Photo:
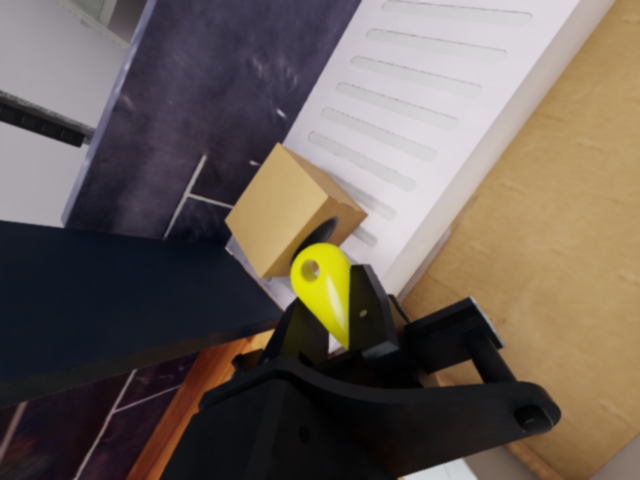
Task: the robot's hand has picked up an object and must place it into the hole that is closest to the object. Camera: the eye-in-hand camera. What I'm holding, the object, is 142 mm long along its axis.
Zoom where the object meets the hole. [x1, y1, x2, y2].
[250, 190, 400, 340]
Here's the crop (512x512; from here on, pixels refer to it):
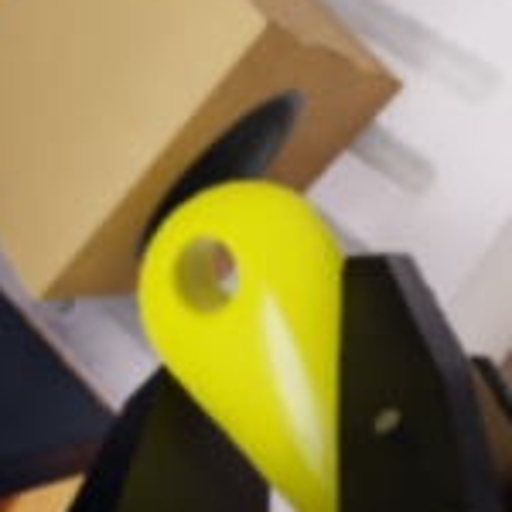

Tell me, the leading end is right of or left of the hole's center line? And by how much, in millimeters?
6 mm left

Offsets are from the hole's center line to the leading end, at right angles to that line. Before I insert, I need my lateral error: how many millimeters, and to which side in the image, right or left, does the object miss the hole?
6 mm, left

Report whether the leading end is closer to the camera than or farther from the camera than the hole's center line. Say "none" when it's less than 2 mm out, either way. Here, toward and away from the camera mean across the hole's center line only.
Closer

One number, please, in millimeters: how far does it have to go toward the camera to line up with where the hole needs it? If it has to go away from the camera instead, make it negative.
-8 mm

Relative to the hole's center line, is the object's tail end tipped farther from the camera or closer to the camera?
Farther

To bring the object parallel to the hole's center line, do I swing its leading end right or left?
Left

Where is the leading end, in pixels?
[185, 205]

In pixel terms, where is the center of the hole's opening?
[217, 181]

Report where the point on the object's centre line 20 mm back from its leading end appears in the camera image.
[259, 321]

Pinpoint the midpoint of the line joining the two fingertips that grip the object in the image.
[304, 367]

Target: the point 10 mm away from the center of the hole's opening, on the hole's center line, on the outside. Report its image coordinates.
[254, 227]

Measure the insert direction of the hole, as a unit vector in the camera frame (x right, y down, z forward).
[-0.57, -0.70, 0.43]

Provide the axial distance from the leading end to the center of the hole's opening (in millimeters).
4

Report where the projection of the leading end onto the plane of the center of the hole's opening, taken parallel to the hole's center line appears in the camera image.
[172, 187]
